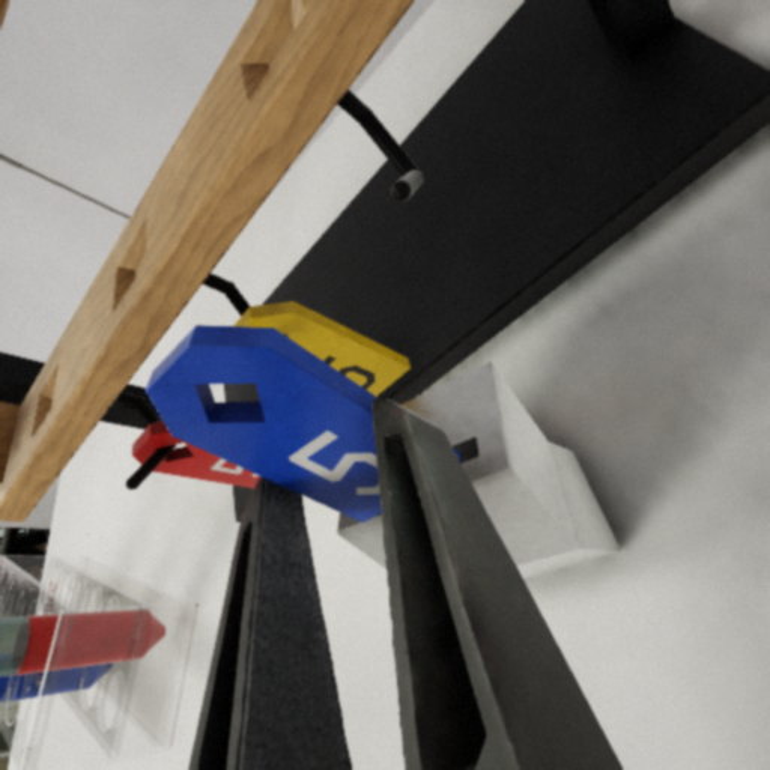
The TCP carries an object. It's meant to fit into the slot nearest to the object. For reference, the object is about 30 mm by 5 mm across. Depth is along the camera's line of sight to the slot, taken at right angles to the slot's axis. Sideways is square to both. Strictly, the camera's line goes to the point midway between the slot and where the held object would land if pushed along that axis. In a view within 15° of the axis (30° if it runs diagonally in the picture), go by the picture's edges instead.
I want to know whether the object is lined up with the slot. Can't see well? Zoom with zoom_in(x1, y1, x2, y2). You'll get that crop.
zoom_in(90, 170, 540, 620)
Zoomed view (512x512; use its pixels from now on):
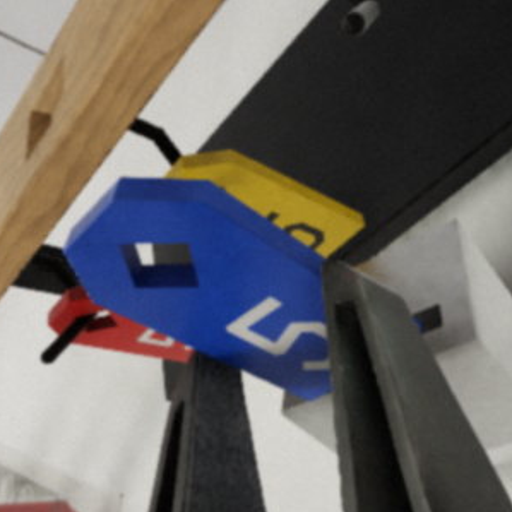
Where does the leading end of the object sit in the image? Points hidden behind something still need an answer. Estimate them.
(362, 363)
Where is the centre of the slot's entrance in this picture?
(377, 340)
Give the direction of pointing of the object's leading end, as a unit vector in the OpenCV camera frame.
[0.69, 0.48, 0.54]
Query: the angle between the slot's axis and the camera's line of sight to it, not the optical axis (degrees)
48°
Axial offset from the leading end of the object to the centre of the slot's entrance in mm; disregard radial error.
5.5 mm
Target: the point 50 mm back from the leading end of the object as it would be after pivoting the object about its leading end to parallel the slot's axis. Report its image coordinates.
(178, 195)
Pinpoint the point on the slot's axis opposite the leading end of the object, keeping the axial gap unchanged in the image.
(363, 326)
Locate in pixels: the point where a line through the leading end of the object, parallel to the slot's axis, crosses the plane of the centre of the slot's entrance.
(377, 377)
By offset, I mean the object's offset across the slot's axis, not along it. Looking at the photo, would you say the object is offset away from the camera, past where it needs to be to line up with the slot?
No
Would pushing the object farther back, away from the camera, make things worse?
No
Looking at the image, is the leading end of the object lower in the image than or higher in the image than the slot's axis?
Lower
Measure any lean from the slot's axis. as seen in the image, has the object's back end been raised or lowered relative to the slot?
it's been lowered.
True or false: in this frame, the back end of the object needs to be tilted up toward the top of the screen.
True
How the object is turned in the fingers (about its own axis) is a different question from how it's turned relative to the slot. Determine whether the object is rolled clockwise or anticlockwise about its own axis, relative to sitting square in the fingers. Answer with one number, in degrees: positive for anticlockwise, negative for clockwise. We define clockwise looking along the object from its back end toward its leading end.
1
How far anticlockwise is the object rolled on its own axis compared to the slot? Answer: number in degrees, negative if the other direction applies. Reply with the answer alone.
1
